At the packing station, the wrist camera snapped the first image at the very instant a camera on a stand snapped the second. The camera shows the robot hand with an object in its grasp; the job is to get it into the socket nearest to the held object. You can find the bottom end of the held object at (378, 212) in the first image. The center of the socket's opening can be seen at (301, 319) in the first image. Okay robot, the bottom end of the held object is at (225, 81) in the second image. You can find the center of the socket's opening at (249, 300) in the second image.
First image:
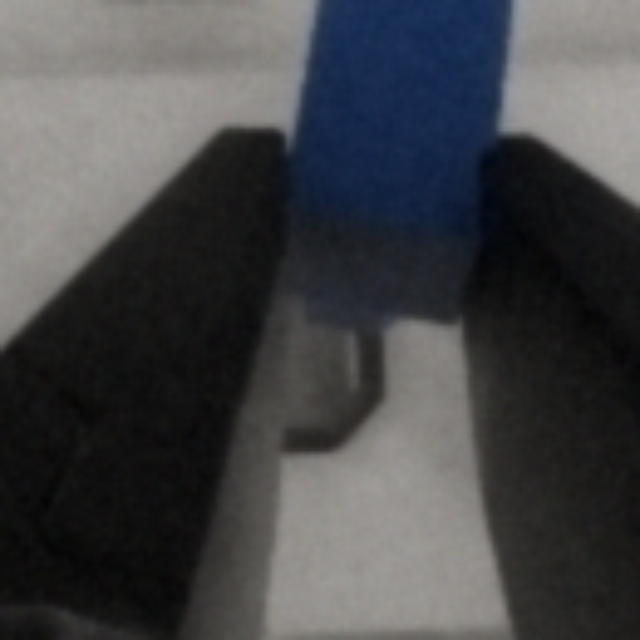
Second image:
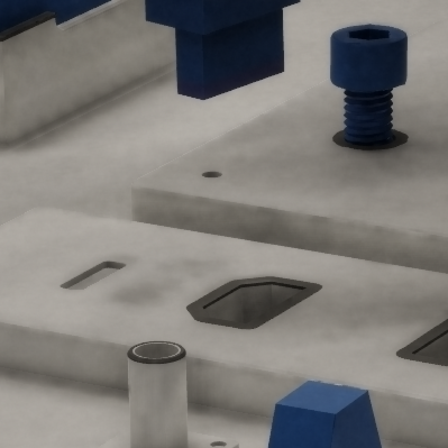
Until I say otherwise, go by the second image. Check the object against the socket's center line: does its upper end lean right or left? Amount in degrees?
Left, 0.2 degrees

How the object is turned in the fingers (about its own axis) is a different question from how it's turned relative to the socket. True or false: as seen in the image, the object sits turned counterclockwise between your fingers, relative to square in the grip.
False

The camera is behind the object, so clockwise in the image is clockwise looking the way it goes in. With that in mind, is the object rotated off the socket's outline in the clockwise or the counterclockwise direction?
It's rotated off in the clockwise direction.

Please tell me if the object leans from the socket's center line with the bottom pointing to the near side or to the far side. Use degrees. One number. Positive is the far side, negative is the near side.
+1.4

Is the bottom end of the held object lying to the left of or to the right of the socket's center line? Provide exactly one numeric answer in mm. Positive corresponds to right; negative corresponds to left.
-2.9

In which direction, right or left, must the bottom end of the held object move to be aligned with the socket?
Right

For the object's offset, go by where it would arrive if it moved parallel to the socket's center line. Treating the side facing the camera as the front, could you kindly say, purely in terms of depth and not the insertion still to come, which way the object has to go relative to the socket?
Toward the front

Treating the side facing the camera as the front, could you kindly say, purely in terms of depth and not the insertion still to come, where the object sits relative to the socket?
Behind it
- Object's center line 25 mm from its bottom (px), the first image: (405, 73)
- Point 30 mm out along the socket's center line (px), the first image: (318, 212)
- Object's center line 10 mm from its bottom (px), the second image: (223, 18)
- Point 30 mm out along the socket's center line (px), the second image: (245, 112)
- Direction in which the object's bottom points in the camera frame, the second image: [0.02, 0.93, 0.37]
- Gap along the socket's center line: 33.8 mm
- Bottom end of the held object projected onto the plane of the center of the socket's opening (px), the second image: (230, 293)
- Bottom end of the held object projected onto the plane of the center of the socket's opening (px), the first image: (348, 333)
